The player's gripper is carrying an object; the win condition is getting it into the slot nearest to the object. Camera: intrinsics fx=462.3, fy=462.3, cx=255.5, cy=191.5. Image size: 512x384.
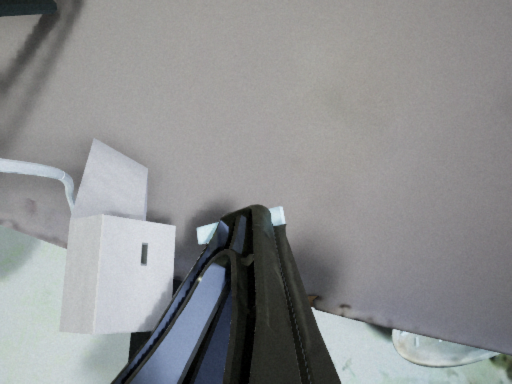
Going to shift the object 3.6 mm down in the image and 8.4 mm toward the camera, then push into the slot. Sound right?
Not yet. Swing the object's tail end 5.4° down in the image and 4.1° away from the camera, pivoting on its leading end. Turn it 4.5° clockwise, as seen from its tail end. Then make that move, and slide it straight in.
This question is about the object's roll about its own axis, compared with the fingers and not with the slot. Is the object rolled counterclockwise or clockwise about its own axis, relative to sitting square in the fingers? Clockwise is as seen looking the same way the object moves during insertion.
counterclockwise
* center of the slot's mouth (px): [144, 254]
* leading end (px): [198, 236]
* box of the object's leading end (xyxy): [196, 227, 201, 244]
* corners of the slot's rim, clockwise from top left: [142, 244], [147, 244], [146, 263], [141, 263]
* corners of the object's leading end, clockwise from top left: [196, 227], [199, 227], [201, 244], [197, 244]
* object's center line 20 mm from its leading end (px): [248, 223]
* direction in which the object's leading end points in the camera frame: [-0.72, 0.23, 0.66]
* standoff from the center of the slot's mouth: 14.0 mm
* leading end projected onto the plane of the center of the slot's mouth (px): [166, 239]
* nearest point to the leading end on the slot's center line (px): [177, 251]
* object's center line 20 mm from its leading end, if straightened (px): [253, 230]
